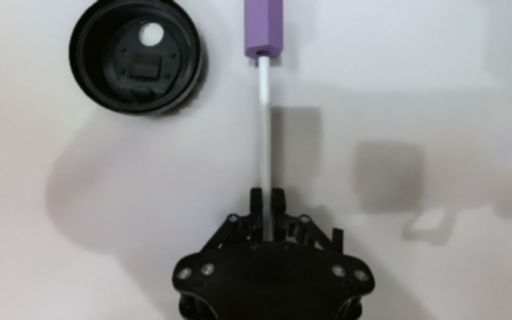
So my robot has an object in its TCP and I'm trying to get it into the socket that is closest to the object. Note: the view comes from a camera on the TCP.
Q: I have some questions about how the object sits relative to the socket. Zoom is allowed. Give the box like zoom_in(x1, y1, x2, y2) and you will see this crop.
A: zoom_in(220, 10, 320, 110)
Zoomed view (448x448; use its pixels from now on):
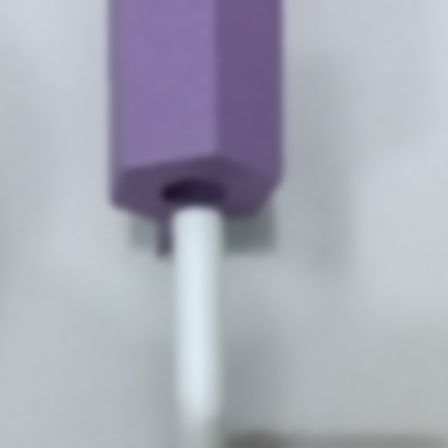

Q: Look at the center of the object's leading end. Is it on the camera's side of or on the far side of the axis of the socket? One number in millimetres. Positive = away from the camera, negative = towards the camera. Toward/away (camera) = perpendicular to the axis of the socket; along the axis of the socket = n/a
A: +1.6

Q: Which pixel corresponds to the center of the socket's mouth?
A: (194, 193)

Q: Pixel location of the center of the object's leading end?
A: (197, 217)

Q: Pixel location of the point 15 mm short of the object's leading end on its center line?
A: (197, 316)

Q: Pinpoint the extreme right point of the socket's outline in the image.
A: (227, 192)

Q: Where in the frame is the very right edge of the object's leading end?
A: (222, 216)

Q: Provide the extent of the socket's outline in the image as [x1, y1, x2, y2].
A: [161, 179, 227, 206]

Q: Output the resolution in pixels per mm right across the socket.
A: 6.6

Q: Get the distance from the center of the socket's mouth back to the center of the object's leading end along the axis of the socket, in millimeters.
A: 3.0

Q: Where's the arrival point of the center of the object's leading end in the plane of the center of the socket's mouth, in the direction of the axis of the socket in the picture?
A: (197, 197)

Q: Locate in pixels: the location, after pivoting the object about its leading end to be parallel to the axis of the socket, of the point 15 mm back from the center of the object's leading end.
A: (198, 315)
